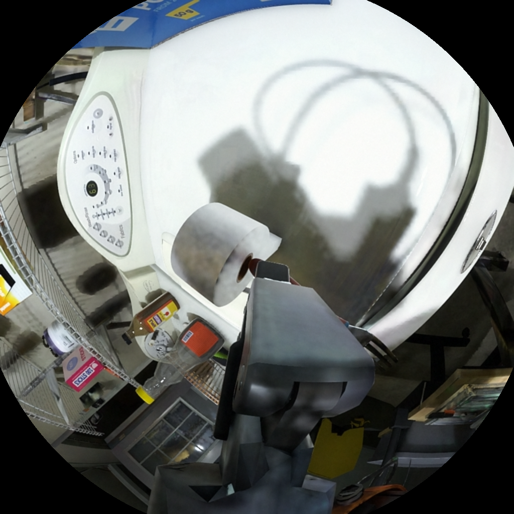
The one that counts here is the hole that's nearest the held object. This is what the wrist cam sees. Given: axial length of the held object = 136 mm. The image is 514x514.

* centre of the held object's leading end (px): (249, 261)
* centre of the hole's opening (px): (244, 268)
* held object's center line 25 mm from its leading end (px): (274, 280)
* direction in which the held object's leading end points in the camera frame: [-0.75, -0.54, 0.37]
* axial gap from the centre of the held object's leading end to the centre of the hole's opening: 1.7 mm
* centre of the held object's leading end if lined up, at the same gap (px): (246, 269)
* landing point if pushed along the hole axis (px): (248, 260)
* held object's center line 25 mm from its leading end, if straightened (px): (277, 278)

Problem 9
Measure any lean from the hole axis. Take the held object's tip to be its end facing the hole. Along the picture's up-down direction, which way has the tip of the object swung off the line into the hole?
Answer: Upward

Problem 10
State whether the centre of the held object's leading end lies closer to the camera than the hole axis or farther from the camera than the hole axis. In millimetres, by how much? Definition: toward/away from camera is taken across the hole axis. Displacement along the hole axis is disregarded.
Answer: Unclear from this view: probably between 5.0 mm closer and 6.0 mm farther. I'd look again from closer, or from another side.

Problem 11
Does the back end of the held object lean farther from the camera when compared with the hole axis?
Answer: no

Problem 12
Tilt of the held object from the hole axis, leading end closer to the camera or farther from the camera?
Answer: farther
